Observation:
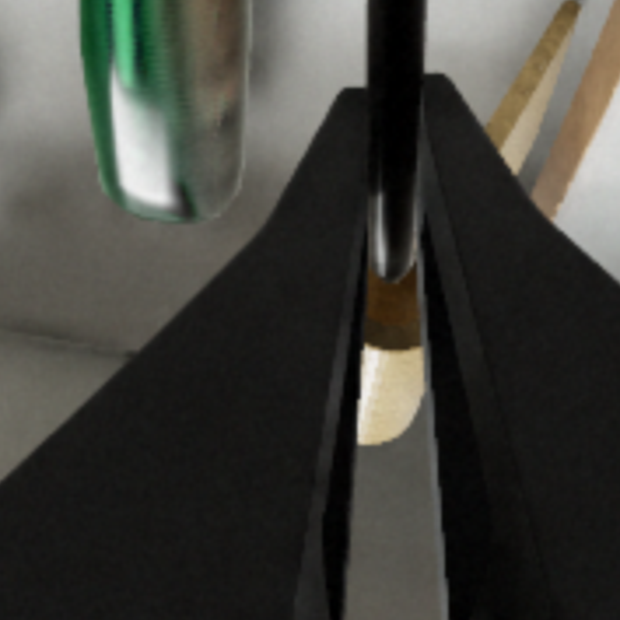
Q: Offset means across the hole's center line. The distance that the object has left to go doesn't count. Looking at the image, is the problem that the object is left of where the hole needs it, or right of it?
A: It's left of it.

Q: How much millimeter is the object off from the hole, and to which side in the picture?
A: 0.9 mm to the left

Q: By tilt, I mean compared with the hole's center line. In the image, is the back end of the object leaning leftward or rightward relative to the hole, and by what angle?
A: Leftward, 7°

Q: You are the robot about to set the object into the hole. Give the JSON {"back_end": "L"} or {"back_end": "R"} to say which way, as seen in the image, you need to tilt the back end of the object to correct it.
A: {"back_end": "R"}

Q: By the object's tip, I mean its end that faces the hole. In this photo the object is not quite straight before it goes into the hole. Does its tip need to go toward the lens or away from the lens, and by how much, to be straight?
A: Away from the lens, 9°

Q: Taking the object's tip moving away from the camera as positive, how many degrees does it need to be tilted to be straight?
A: 9°

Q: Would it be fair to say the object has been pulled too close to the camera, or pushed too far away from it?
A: pushed

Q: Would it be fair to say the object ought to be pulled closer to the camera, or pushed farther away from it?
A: pulled

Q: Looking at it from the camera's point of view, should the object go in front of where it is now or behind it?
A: front
